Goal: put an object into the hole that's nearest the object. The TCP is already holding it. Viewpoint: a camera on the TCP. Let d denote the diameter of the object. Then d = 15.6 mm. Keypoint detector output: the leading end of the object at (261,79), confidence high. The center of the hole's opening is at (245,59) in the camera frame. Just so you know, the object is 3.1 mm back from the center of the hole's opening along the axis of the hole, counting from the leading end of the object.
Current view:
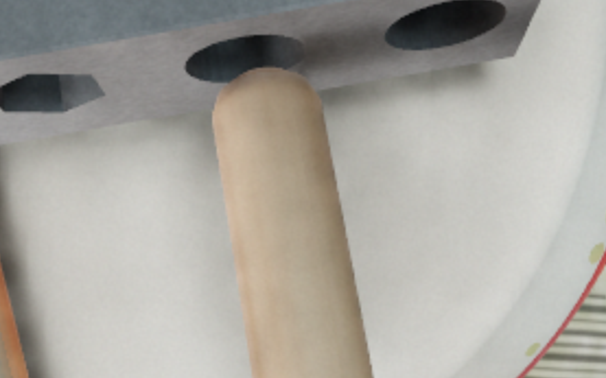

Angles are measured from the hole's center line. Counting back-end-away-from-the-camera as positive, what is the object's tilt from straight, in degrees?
-5 degrees
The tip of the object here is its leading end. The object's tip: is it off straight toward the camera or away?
Away, by 5°.
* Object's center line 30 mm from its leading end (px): (296,280)
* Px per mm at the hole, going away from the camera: 2.5
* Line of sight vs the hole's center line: 69°
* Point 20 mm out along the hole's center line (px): (267,194)
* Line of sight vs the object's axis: 65°
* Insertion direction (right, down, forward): [-0.16, -0.97, 0.20]
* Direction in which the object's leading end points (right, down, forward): [-0.17, -0.94, 0.29]
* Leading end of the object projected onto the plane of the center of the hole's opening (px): (258,59)
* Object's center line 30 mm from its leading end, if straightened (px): (295,284)
